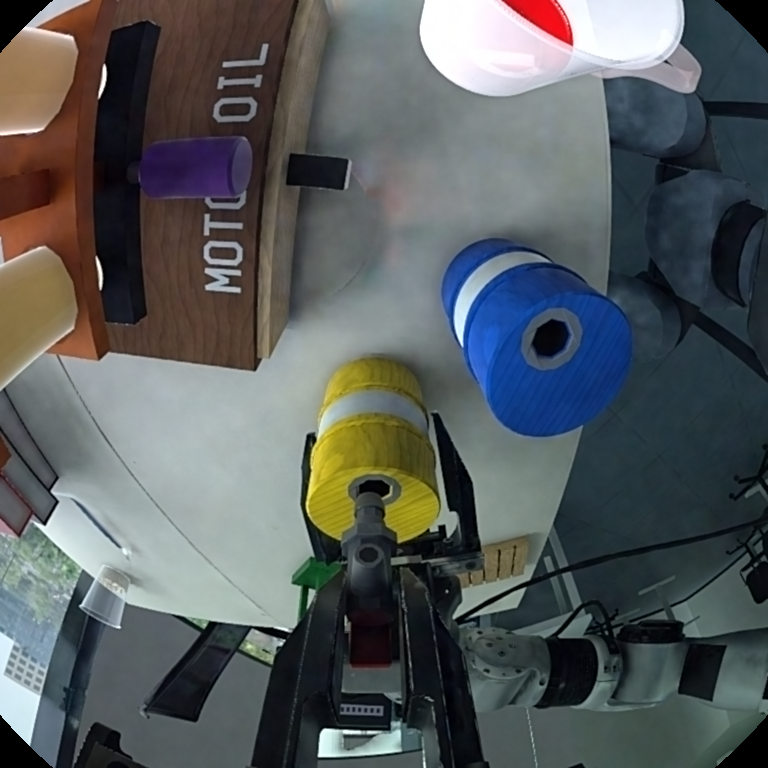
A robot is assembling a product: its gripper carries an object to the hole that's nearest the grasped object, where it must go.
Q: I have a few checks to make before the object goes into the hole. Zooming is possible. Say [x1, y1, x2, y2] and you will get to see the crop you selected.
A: [270, 450, 450, 630]
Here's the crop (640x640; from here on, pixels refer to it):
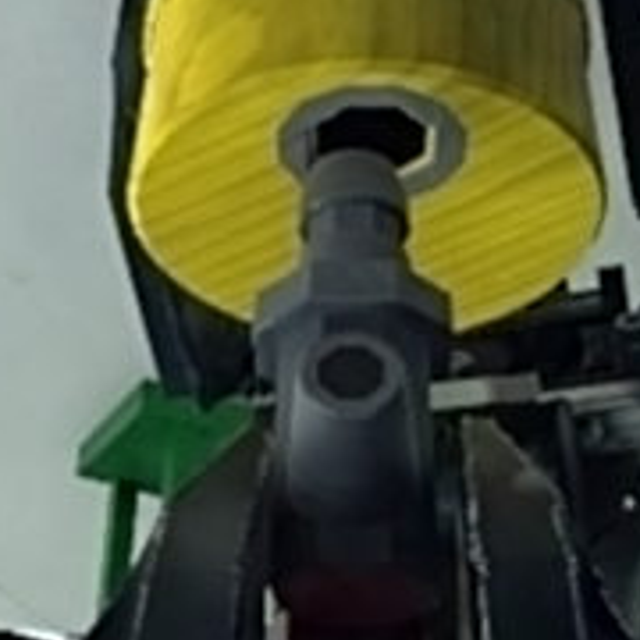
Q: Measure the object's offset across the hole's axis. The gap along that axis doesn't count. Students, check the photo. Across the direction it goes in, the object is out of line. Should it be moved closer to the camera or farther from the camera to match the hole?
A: Farther
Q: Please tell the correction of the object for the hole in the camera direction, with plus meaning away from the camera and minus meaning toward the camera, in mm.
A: +3 mm
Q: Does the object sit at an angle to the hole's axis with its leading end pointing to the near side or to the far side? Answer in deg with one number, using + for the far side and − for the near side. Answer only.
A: 5
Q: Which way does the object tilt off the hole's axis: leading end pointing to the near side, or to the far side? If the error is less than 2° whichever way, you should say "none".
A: Far side
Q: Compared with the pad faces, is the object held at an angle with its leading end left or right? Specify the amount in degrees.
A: 0°
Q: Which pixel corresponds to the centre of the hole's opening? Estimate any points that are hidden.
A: (371, 146)
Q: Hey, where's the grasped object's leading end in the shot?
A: (354, 177)
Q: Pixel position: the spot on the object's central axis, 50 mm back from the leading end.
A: (354, 598)
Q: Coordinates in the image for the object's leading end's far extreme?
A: (354, 207)
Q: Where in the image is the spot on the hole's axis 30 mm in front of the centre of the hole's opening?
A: (375, 373)
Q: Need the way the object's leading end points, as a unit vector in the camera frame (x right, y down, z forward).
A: [-0.03, -0.48, 0.88]
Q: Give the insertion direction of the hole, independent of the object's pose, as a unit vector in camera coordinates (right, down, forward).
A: [-0.03, -0.55, 0.83]
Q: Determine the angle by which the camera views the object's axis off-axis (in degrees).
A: 48°
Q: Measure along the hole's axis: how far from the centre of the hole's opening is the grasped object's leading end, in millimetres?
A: 7 mm
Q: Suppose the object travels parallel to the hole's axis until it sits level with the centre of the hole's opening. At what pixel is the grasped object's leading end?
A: (354, 129)
